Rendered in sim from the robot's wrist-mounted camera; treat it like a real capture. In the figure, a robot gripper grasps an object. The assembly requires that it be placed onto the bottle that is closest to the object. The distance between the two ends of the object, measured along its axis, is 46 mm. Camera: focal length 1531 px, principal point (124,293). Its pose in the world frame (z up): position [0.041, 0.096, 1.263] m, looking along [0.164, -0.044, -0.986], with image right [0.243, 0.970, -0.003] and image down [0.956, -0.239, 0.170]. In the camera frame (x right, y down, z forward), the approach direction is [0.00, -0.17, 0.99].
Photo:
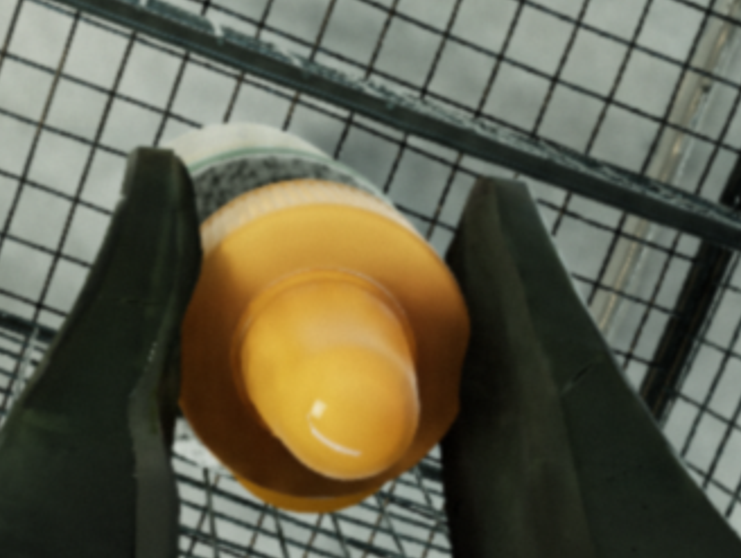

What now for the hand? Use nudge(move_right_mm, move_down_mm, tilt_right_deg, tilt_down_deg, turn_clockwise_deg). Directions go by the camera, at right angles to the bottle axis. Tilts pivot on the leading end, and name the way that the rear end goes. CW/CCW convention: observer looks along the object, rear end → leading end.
nudge(3.9, 16.4, 1, 0, 0)
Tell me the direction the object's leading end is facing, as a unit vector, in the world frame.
[0.01, 0.02, -1.00]
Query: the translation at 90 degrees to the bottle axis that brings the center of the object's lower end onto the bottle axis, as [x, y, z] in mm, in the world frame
[16.8, -0.2, 0.0]
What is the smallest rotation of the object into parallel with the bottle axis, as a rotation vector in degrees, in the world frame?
[-1, 0, 0]
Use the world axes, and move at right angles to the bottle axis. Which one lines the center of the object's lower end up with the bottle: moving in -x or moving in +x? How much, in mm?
16.8 mm +x
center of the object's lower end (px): (304,318)
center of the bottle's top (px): (314,417)
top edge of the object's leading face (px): (307,178)
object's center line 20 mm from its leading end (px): (322,356)
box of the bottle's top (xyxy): [214, 319, 414, 512]
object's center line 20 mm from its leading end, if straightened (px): (327,357)
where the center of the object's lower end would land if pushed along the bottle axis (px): (285,288)
